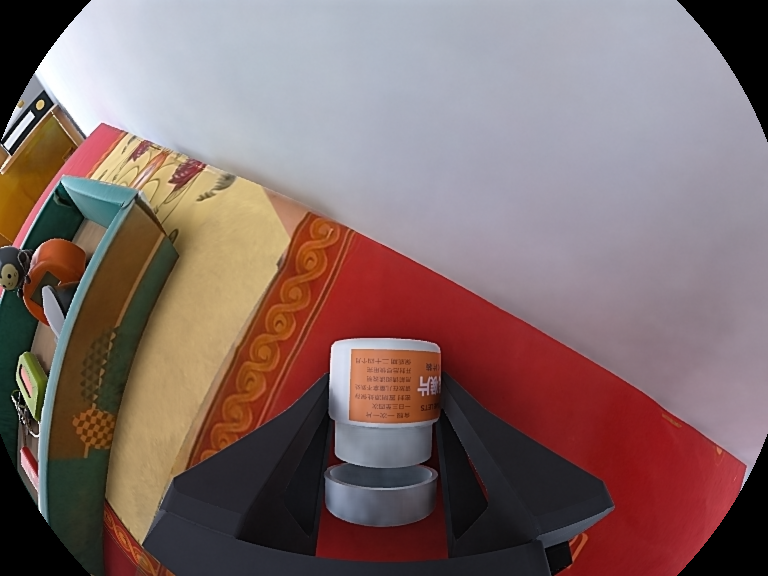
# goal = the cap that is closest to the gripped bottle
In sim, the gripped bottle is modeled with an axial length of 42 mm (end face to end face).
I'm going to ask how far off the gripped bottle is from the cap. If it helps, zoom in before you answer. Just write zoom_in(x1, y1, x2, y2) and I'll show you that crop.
zoom_in(210, 310, 460, 560)
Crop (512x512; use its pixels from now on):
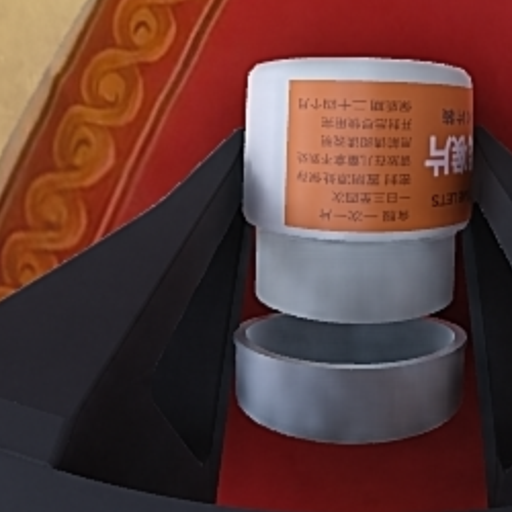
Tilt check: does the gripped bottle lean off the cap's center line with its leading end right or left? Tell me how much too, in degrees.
0.6° left
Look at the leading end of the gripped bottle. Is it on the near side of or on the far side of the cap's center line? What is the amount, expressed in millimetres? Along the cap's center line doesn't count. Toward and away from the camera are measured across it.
1 mm to the far side
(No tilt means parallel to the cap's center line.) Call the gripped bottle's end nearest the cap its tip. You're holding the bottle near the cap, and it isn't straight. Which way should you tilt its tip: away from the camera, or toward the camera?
toward
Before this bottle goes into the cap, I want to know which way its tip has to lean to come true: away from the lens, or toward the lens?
Toward the lens
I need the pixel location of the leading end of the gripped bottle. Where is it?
(354, 293)
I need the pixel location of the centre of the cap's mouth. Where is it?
(350, 333)
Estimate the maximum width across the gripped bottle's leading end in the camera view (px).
197
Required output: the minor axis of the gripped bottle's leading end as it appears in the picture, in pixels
52
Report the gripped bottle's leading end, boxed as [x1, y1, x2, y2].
[256, 270, 452, 323]
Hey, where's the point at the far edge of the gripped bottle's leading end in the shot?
(354, 270)
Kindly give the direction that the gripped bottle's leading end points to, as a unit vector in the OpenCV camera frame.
[-0.03, 0.95, -0.30]
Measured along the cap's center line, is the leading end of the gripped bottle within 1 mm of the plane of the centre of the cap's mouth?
No
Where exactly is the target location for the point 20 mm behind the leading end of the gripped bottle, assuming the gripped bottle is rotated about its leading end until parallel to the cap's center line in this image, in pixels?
(356, 188)
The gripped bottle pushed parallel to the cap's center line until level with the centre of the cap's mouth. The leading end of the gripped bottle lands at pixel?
(353, 333)
